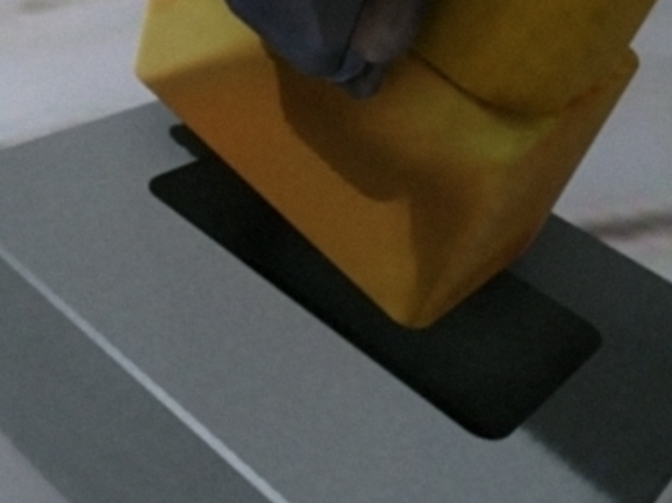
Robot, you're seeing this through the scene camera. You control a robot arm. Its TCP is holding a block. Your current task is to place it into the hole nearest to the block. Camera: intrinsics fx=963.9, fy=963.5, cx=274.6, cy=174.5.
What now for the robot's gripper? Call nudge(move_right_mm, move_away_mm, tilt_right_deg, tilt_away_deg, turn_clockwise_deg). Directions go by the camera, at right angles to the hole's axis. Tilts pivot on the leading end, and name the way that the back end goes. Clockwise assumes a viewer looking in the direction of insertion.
nudge(10.6, -14.0, -5, 11, -1)
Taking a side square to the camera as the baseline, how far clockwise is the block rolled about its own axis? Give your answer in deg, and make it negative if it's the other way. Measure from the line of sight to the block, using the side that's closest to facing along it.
30
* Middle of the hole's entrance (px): [367, 257]
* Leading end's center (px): [327, 152]
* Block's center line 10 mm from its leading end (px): [345, 106]
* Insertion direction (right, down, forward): [-0.20, 0.82, 0.53]
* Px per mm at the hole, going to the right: 6.7
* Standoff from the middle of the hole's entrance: 7.5 mm
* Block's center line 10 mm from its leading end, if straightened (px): [342, 98]
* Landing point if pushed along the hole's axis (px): [317, 190]
